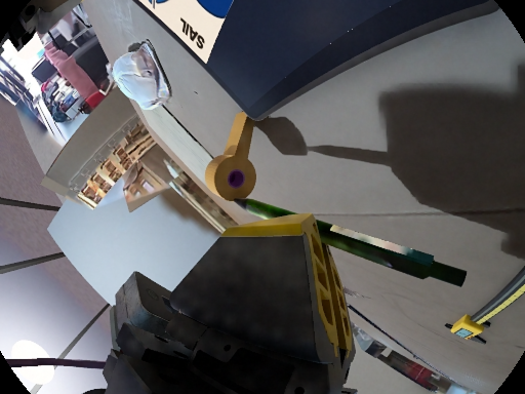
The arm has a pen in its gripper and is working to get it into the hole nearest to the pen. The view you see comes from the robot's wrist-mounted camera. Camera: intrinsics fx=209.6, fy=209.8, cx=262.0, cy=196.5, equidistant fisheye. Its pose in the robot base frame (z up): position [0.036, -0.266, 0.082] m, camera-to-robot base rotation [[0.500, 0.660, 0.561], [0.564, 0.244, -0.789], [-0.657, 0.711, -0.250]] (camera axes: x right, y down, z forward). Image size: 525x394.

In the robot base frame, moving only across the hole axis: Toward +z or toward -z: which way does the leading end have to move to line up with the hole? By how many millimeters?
-z, 11.7 mm
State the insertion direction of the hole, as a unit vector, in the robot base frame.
[0.07, -1.00, 0.00]
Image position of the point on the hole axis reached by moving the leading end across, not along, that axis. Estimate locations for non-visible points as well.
(236, 178)
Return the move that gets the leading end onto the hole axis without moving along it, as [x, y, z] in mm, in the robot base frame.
[-10.7, -0.7, -11.7]
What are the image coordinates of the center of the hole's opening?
(236, 178)
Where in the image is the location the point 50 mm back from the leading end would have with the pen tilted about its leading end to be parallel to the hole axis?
(272, 218)
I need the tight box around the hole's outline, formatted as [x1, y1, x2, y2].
[229, 171, 243, 186]
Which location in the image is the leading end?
(234, 199)
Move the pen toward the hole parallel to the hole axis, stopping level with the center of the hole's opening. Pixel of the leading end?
(234, 199)
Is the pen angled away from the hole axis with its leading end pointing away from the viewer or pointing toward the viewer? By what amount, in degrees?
Toward, 5 deg
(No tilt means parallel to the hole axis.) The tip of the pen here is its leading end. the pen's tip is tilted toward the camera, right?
yes
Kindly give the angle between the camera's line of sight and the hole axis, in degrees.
26 deg
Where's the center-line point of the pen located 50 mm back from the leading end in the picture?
(278, 216)
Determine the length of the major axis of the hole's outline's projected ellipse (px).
16 px
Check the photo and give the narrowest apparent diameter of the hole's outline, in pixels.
14 px
